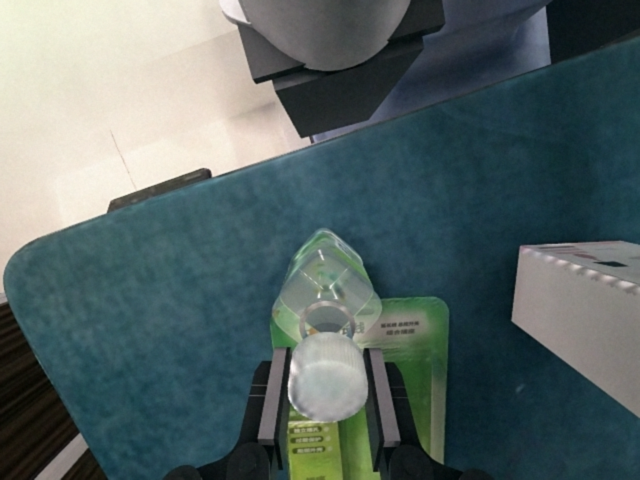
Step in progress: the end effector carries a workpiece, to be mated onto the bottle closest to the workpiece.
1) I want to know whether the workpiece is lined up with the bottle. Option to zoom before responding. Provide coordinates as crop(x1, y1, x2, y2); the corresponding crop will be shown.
crop(230, 230, 410, 410)
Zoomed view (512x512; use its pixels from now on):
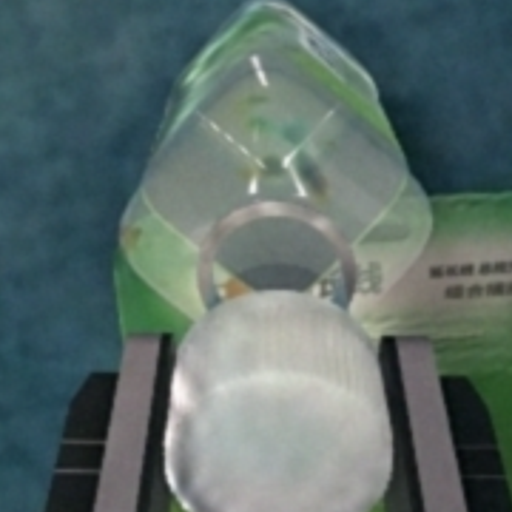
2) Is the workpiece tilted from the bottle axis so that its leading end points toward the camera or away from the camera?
toward
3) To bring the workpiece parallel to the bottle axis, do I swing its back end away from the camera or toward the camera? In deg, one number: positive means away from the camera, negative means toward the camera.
-9
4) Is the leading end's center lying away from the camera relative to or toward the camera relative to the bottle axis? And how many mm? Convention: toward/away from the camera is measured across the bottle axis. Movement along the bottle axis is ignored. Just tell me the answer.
toward, 3.2 mm
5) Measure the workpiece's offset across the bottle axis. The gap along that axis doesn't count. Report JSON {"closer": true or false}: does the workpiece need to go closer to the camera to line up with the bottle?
{"closer": false}
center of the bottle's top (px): (276, 277)
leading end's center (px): (276, 373)
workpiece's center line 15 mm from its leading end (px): (278, 452)
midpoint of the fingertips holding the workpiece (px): (277, 406)
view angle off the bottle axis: 28°
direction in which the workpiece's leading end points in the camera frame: [0.01, -0.35, 0.94]
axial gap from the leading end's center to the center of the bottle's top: 36.5 mm
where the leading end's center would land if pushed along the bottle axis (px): (274, 262)
